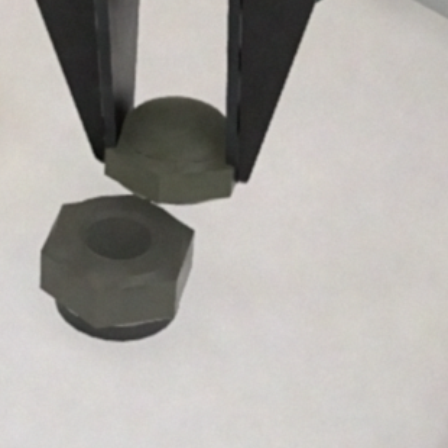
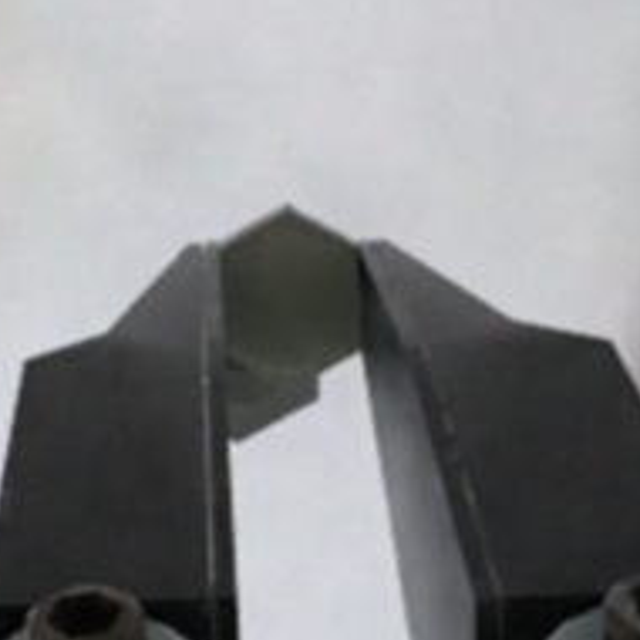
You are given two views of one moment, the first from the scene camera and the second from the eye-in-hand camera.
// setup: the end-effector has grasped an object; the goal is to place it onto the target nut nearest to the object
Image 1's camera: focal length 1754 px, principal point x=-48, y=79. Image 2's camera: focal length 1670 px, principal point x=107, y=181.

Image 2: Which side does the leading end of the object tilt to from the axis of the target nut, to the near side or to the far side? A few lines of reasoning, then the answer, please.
If it were straight, the object would be seen about 20° from end-on
It's seen about 13° from end-on
Its rear end leans 20 - 13 = 7° to the near side, so its leading end points to the far side
So: Far side

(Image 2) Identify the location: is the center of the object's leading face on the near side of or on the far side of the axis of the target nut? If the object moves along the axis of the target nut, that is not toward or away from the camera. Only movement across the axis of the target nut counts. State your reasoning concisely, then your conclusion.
Image 2: leading end at x=286, y=290, target nut at x=239, y=360
Image 1: leading end at x=174, y=175, target nut at x=119, y=233
Let g be the gap along the axis, d the offset away from image 2's camera, and s the offset to the right in image 2
s ≈ 5.0 mm
In image 2 it looks -5.2 mm out along the axis: 0.37 g + 0.93 d - 0.04 s = -5.2
In image 1 it looks 6.3 mm out along the axis: 0.78 g - 0.63 d - 0.03 s = 6.3
Solving: g = 3.0 mm, d = -6.6 mm
So: Near side

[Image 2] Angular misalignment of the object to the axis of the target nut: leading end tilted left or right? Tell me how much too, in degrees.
0 degrees

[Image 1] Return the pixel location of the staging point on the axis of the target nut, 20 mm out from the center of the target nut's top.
x=128, y=68

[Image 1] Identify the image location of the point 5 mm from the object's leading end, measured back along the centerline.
x=177, y=132

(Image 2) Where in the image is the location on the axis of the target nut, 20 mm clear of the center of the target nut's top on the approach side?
x=253, y=460

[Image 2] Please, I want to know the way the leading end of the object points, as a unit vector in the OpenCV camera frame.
[0.05, -0.15, 0.99]

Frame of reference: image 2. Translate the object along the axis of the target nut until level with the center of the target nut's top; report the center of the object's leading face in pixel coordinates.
x=283, y=278

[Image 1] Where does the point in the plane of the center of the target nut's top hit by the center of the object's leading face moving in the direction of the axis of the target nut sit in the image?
x=172, y=198

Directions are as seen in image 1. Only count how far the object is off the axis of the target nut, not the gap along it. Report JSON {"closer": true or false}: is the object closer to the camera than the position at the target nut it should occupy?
{"closer": false}

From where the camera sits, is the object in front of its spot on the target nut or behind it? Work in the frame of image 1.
behind

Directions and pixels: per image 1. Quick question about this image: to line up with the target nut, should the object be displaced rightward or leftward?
It should be displaced leftward.

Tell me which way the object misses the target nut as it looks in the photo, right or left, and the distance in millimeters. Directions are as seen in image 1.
Right, 5.1 millimeters
